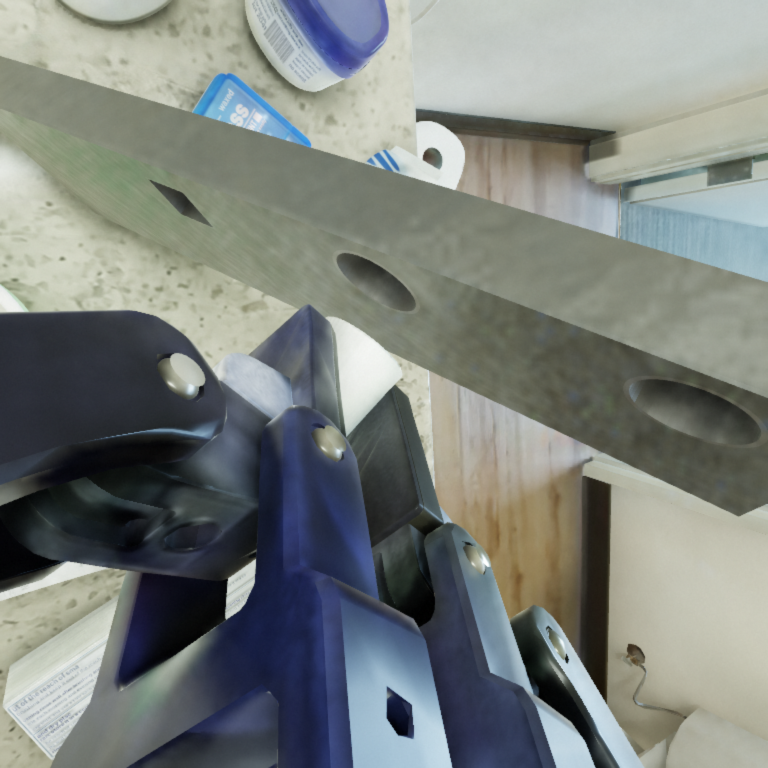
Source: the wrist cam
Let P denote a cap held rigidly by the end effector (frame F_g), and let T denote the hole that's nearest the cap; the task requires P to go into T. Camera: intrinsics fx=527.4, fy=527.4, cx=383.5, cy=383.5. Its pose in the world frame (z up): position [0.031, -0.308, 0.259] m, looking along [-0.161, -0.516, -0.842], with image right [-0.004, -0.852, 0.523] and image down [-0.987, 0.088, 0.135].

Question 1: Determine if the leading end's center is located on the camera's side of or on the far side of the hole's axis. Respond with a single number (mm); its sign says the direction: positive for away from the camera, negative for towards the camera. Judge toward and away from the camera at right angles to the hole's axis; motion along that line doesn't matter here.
-6

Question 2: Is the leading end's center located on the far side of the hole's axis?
no

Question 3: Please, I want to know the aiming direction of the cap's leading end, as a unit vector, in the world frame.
[0.75, -0.66, 0.05]

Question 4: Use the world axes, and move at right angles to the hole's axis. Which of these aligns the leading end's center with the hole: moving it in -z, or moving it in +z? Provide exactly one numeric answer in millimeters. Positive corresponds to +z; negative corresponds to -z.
-8

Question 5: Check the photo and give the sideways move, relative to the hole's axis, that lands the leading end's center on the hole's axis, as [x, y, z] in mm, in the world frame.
[1.2, 1.6, -7.5]

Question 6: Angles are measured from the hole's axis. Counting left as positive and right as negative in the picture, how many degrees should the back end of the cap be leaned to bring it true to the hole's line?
-5°

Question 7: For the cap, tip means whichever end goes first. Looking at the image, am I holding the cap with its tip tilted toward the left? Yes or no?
No

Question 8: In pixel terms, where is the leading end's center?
[364, 345]

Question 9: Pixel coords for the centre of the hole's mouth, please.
[375, 283]

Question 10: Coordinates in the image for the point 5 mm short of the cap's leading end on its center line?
[349, 365]

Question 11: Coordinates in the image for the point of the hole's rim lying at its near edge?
[384, 268]

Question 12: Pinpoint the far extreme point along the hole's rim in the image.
[368, 296]

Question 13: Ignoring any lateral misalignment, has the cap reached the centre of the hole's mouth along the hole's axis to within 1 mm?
no

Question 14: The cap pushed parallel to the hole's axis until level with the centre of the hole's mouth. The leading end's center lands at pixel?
[401, 288]
